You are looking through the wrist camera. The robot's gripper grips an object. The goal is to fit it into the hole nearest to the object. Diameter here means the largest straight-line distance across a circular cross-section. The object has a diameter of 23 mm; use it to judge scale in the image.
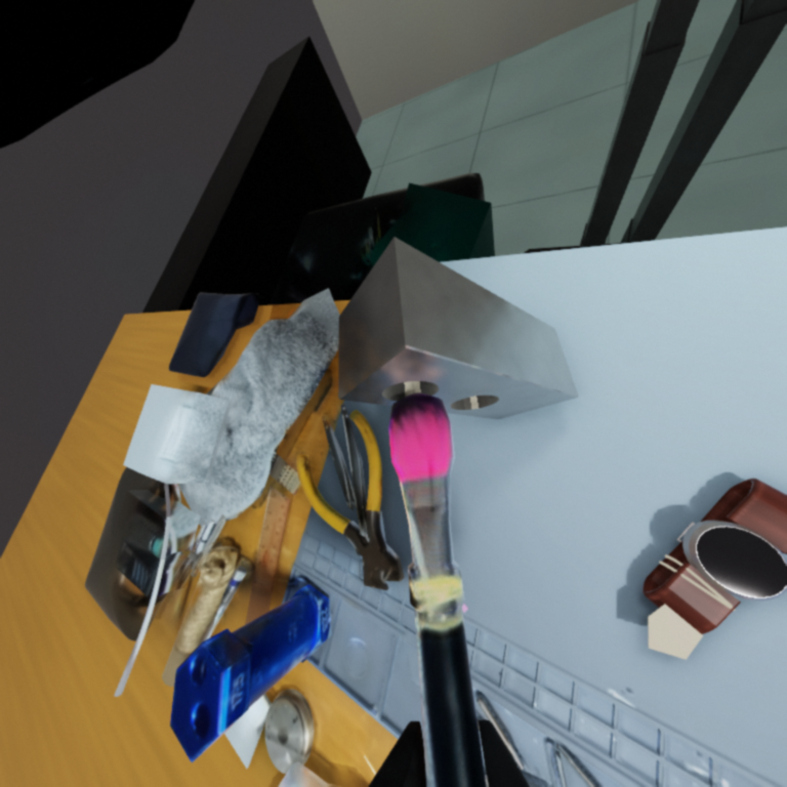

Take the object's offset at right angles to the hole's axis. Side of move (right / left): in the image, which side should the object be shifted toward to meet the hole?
Left
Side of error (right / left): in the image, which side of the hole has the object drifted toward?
Right
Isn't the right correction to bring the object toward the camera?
No
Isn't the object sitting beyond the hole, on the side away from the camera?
No
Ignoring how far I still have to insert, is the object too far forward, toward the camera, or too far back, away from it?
It's too far forward.
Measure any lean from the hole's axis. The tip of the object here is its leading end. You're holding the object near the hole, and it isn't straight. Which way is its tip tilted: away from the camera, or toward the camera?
away
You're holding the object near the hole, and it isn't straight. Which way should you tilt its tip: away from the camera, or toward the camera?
toward
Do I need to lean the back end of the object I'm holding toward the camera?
No.
